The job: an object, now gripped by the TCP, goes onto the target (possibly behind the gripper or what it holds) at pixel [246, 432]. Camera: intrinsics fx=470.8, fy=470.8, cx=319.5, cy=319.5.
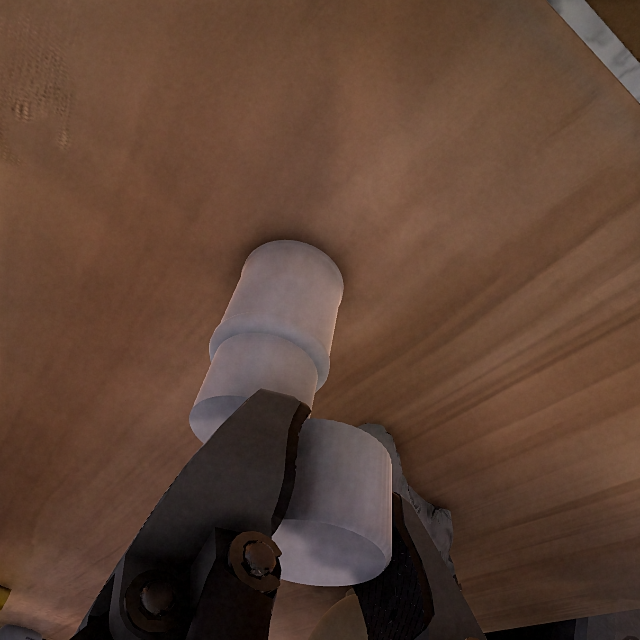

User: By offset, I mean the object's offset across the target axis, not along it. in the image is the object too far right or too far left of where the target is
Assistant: too far right
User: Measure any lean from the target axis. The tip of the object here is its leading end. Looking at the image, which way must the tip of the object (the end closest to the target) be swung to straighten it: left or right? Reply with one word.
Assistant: right
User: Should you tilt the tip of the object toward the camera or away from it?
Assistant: toward
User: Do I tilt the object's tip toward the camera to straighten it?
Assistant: Yes.
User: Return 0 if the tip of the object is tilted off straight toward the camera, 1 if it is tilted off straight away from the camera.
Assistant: 1
